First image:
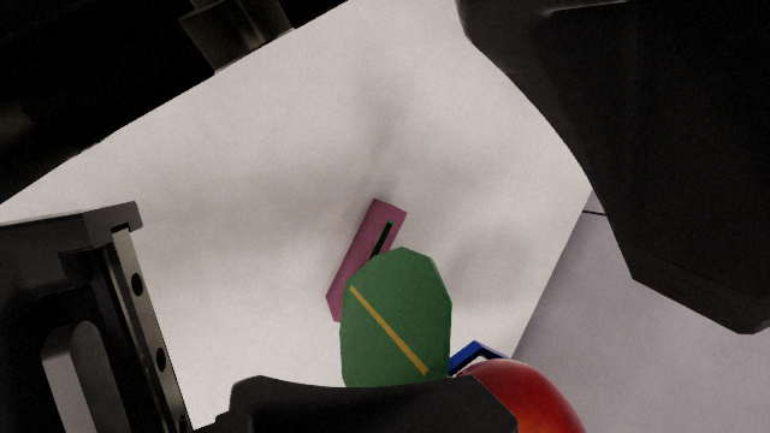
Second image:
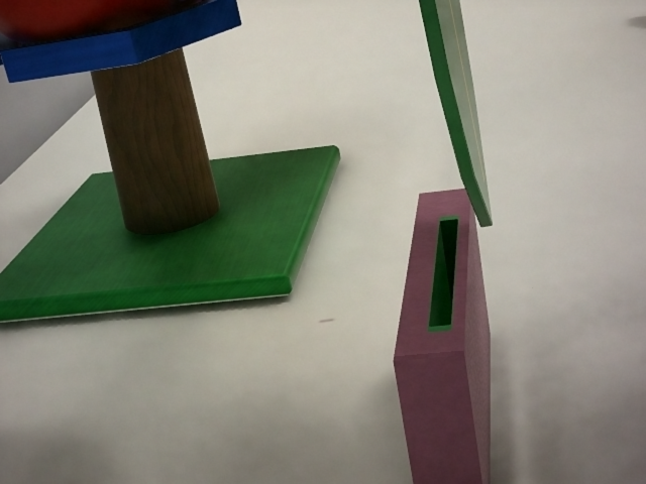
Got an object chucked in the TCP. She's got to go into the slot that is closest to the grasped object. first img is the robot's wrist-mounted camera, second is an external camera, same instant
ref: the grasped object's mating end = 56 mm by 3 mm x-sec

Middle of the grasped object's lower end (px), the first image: [347, 282]
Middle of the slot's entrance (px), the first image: [372, 259]
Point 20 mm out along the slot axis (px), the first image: [380, 268]
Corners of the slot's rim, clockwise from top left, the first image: [387, 222], [392, 224], [356, 296], [351, 294]
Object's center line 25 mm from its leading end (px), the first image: [358, 294]
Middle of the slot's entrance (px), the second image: [444, 267]
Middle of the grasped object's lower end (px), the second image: [486, 226]
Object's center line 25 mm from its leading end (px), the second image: [468, 130]
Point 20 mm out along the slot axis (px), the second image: [433, 185]
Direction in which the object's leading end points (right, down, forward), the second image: [0.23, 0.88, 0.42]
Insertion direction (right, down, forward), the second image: [0.17, 0.91, 0.37]
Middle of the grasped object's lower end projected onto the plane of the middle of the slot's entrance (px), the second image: [486, 227]
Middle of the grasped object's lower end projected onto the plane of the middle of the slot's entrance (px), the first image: [347, 281]
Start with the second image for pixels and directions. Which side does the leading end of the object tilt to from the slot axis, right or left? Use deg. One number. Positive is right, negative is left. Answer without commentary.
+4
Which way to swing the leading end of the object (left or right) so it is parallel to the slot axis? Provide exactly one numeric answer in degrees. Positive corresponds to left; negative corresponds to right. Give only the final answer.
+4
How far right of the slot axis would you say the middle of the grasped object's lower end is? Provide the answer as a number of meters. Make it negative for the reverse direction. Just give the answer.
+0.011
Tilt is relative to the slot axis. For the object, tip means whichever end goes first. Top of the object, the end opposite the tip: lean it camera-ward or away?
Away
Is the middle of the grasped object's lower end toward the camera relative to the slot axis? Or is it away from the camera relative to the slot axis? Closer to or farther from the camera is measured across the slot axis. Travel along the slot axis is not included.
Away
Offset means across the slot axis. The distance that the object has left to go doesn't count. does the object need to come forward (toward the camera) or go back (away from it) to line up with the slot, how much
forward, 20 mm
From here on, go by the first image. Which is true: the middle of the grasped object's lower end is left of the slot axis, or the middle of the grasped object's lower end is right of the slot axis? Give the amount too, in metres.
Left, 0.018 m
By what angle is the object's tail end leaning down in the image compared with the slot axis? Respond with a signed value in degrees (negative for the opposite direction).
-2
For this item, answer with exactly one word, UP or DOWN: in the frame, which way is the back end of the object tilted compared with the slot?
UP
